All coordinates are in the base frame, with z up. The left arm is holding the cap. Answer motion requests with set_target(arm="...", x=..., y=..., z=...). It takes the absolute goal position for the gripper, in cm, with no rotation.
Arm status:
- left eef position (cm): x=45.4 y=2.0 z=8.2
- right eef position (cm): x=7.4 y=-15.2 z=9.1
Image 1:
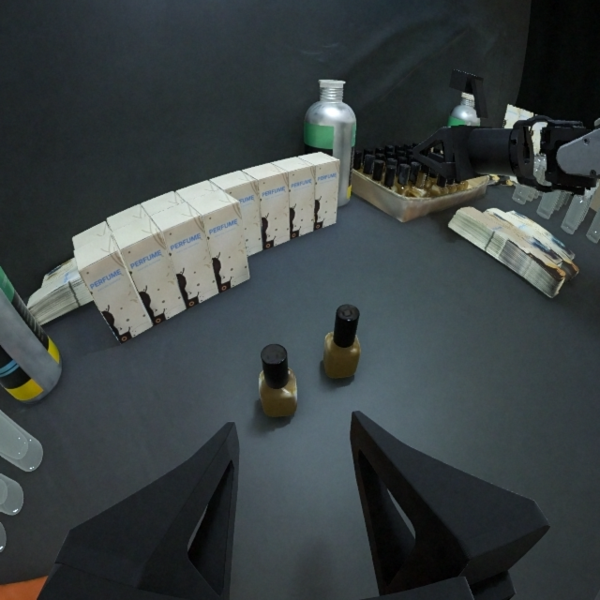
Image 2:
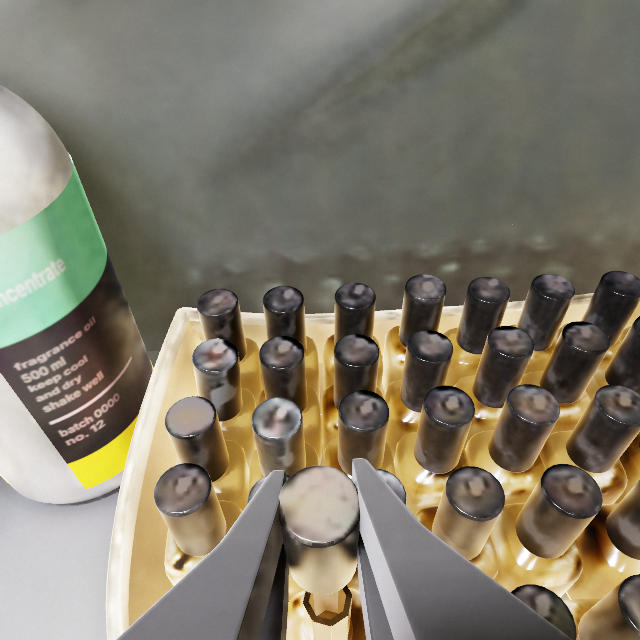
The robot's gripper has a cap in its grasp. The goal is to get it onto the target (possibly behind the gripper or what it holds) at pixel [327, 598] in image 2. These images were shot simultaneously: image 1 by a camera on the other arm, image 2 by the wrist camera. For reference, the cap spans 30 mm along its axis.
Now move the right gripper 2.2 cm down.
set_target(arm="right", x=7.4, y=-15.2, z=6.9)
